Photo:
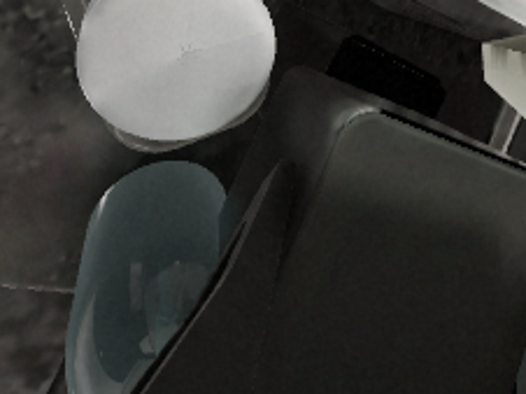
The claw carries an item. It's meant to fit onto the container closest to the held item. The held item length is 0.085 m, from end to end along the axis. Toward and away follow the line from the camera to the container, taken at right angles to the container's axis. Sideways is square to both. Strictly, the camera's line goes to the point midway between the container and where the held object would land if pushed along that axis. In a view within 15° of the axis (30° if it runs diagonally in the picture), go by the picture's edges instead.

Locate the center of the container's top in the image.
[378, 122]
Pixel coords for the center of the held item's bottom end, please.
[332, 170]
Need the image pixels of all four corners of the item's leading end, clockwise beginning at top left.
[289, 59], [433, 118], [373, 277], [208, 234]
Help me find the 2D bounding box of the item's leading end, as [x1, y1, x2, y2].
[208, 59, 433, 277]
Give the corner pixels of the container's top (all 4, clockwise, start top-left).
[359, 41], [449, 89], [395, 197], [293, 162]
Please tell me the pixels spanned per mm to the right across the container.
2.1
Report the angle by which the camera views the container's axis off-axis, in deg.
34°
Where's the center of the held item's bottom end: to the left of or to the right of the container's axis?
left
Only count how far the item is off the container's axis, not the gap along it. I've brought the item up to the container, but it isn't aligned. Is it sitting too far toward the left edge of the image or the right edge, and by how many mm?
The left edge, 27.4 mm
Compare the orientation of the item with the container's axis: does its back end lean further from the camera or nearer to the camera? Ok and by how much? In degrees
nearer, 11°
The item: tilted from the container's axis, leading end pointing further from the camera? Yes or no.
yes
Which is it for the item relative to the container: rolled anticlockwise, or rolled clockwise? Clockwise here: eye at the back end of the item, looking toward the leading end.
anticlockwise
